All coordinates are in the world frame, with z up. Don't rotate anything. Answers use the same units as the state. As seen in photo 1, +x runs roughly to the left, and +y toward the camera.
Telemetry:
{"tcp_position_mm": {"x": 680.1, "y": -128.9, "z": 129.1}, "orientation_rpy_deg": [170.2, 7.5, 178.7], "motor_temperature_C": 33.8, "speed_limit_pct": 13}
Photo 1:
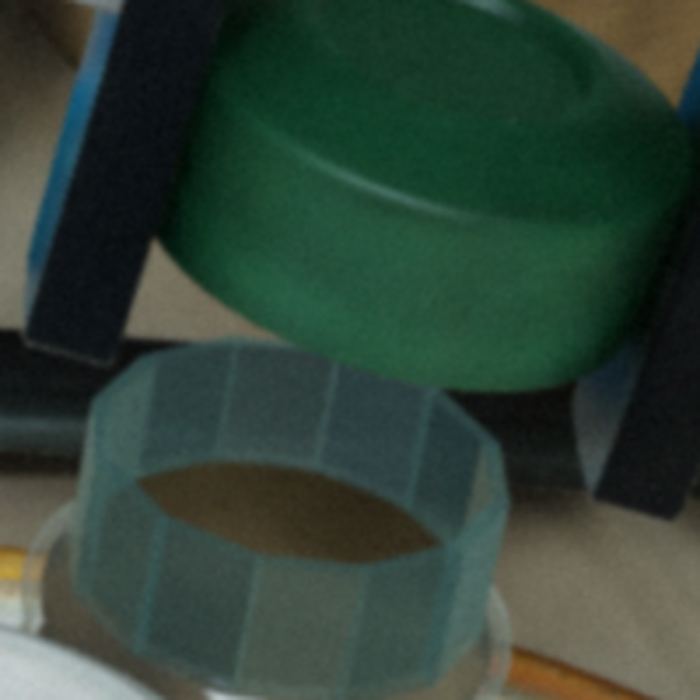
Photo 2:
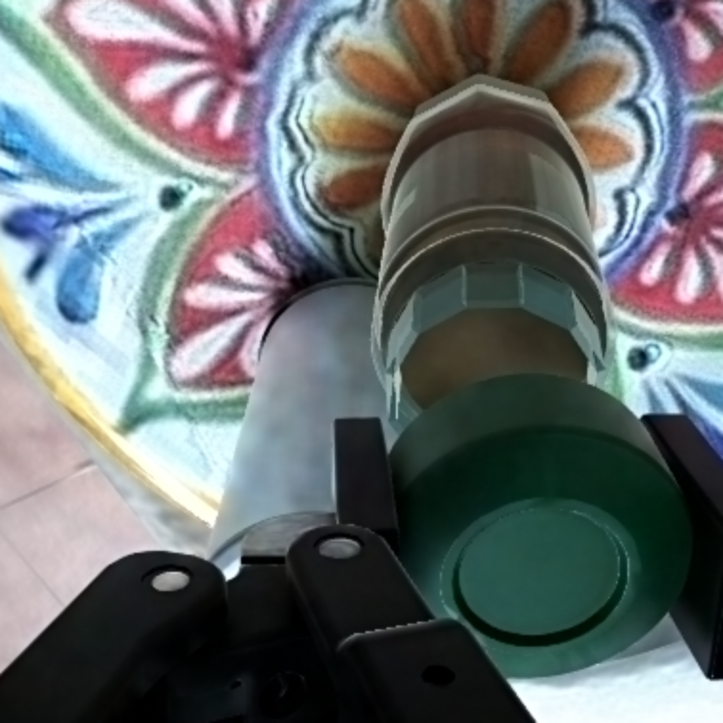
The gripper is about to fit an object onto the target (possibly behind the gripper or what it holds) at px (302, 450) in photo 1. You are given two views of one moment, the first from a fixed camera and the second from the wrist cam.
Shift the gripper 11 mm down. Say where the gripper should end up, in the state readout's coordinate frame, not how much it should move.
{"x": 680.1, "y": -128.9, "z": 118.1}
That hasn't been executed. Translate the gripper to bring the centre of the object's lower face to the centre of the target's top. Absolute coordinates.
{"x": 683.0, "y": -132.0, "z": 107.8}
